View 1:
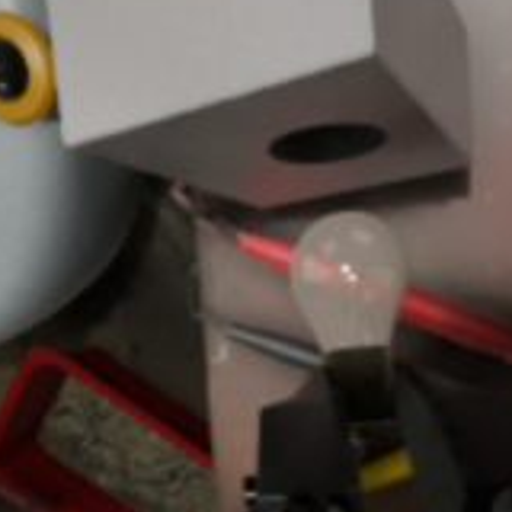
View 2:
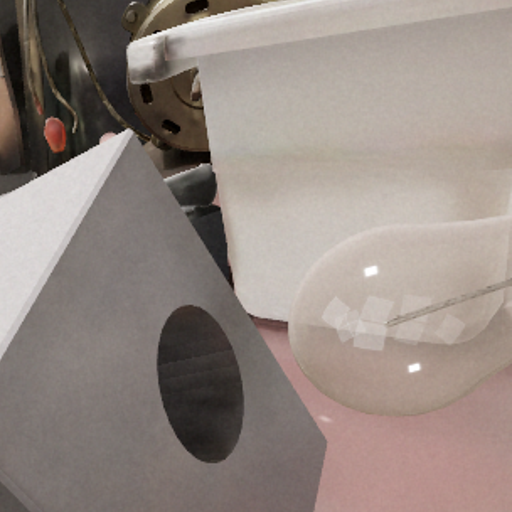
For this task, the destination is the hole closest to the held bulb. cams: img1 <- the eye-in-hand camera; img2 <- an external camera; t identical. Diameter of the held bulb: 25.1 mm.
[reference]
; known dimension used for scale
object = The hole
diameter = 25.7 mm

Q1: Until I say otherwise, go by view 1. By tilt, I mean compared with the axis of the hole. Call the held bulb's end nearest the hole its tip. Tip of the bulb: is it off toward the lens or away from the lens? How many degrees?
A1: Away from the lens, 8°

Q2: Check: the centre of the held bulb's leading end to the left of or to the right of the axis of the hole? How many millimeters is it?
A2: Right, 2 mm

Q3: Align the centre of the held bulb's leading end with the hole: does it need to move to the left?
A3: Yes

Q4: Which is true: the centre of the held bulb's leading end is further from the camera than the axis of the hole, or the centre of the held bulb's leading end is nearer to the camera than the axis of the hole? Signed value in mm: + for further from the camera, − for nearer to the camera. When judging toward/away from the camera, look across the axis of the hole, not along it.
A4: -1

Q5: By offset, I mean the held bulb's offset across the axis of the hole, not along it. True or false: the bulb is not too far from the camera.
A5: True
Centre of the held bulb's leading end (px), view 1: (343, 215)
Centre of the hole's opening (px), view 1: (327, 145)
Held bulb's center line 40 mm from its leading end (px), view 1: (360, 401)
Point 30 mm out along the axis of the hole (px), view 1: (338, 287)
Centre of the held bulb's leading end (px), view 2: (300, 352)
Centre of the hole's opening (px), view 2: (203, 383)
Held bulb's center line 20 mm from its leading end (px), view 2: (457, 299)
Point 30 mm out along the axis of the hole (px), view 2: (418, 344)
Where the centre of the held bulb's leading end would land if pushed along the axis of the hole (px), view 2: (207, 370)
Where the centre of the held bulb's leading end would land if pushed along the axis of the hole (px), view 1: (338, 142)

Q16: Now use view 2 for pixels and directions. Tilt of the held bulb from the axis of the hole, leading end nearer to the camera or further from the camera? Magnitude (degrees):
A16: Further, 2°

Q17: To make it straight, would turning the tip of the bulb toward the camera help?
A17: Yes

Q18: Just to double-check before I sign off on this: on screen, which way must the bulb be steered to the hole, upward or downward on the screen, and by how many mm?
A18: Downward, 2 mm
